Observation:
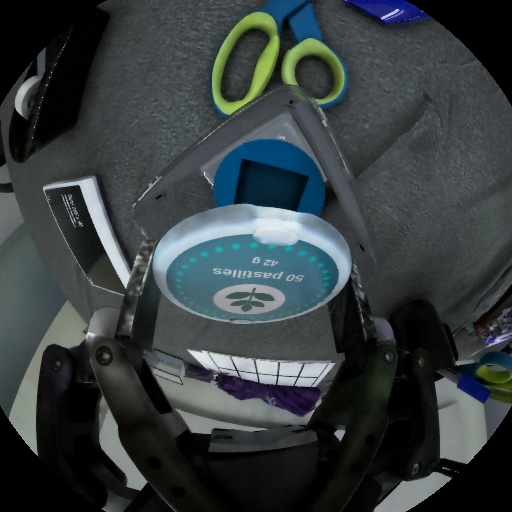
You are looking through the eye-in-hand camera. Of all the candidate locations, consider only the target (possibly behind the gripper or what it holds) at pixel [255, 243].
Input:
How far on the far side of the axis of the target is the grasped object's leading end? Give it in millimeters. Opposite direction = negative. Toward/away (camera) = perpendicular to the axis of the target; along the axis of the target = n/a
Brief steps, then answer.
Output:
Leading end at (252, 281), target at (255, 243)
Gap along the axis ≈ 17.9 mm
Pushed straight in, it lands at (258, 252)
Its miss has a component of 7.9 px further from the camera
Scale that way ≈ 1.7 px/mm
Offset = 7.9 / 1.7 = 4.6 mm
Answer: +4.6
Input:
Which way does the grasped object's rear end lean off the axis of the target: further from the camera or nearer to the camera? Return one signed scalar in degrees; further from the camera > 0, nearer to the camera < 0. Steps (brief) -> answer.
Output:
If it were straight, the grasped object would be seen about 49° from end-on
It's seen about 60° from end-on
Its rear end leans 60 - 49 = 11° further from the camera, so its leading end points nearer to the camera
Answer: +11
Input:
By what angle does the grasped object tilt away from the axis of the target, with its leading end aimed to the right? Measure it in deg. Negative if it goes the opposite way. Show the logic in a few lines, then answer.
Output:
Leading end at (252, 281)
10 mm back along its center line: (253, 304)
If it were straight, that would be at (248, 301)
The difference has a component of 5.7 px to the right
At about 2.7 px/mm, that's 5.7 / 2.7 = 2.1 mm
Its rear end leans asin(2.1 / 10) = 12° that way, so its leading end points to the left
Answer: -12
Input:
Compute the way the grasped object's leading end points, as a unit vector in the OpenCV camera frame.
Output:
[-0.03, -0.80, 0.60]
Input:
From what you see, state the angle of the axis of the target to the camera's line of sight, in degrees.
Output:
38 degrees
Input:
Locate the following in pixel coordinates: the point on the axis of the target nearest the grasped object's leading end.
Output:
(248, 272)
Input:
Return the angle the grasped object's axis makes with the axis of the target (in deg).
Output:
16 degrees
